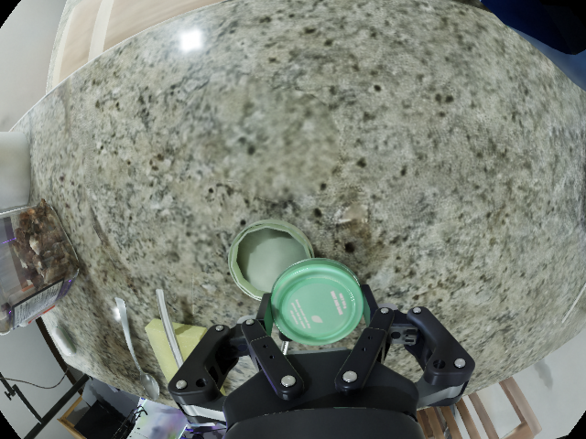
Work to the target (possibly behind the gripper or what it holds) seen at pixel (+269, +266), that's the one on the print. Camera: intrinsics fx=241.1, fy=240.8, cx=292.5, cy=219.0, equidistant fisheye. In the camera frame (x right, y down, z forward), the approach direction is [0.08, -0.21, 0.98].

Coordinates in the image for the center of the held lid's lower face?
(316, 300)
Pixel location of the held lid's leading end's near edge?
(325, 257)
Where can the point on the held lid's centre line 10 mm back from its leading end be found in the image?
(317, 307)
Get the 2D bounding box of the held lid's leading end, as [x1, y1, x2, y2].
[270, 257, 362, 337]
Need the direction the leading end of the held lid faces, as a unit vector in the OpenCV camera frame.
[0.07, -0.18, 0.98]
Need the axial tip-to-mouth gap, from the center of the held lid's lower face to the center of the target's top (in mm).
3.1 mm
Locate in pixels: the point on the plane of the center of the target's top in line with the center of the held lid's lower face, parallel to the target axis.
(316, 298)
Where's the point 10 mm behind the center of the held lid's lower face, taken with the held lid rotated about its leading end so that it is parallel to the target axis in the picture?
(317, 307)
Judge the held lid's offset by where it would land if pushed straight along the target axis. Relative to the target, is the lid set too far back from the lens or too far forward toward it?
Too far back from the lens, 21.8 mm.
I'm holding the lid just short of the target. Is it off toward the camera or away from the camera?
It's off away from the camera.
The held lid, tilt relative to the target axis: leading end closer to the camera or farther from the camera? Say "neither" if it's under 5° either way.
neither
